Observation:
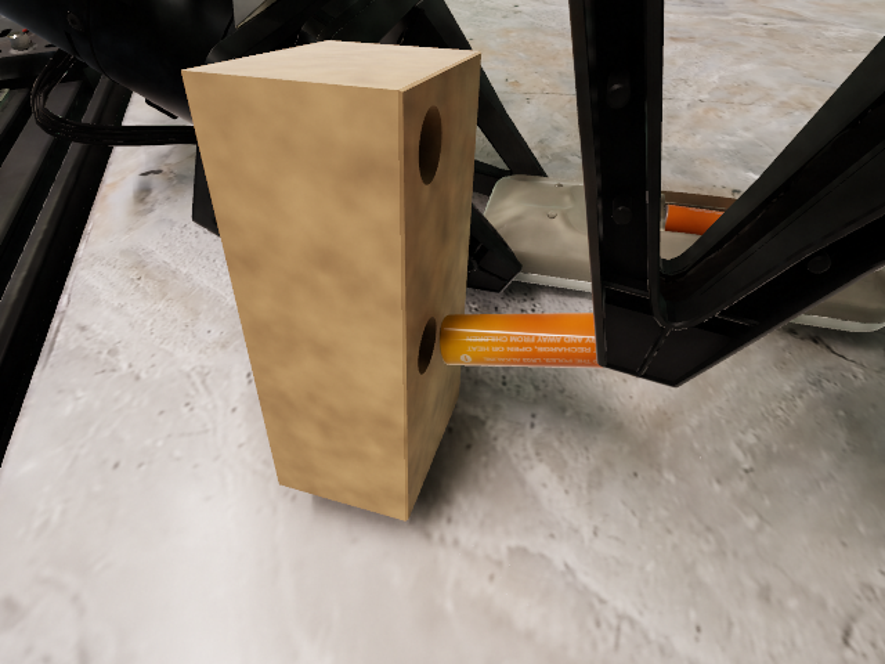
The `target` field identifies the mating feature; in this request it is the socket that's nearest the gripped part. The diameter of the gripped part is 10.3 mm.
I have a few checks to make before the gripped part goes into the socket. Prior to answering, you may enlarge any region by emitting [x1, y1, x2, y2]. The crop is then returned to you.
[370, 200, 630, 460]
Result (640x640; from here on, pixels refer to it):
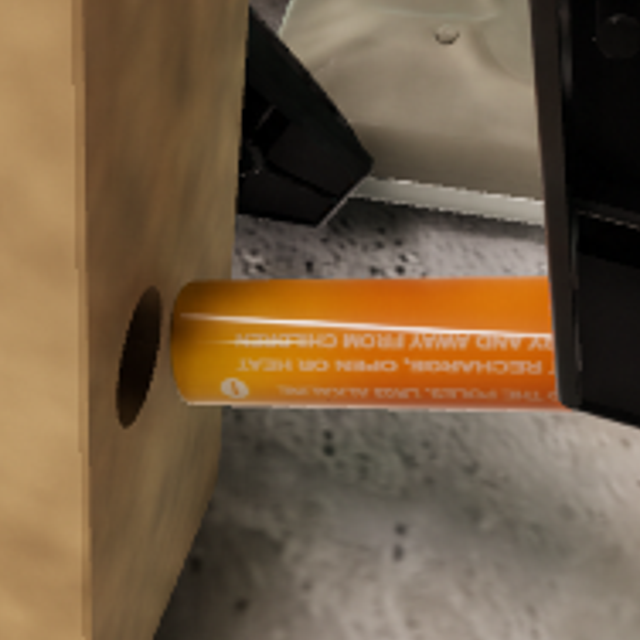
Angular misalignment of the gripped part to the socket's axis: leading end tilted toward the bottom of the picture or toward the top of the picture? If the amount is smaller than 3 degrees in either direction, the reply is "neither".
Down
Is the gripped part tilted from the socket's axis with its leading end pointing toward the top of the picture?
No
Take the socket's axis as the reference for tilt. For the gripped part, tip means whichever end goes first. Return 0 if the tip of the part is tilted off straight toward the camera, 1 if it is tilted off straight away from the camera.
1
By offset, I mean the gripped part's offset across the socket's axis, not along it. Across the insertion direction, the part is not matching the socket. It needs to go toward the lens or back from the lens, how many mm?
Toward the lens, 2.1 mm.
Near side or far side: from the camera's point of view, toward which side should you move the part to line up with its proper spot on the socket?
Near side
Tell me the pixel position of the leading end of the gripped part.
(184, 342)
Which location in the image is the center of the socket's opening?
(140, 356)
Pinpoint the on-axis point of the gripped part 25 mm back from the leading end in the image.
(492, 343)
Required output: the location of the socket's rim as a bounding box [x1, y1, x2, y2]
[116, 285, 161, 427]
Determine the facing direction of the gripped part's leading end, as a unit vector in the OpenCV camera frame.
[-0.94, 0.00, 0.34]
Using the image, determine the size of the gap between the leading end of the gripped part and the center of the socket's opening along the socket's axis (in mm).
2.9 mm
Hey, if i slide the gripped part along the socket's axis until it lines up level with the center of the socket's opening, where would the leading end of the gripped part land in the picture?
(150, 335)
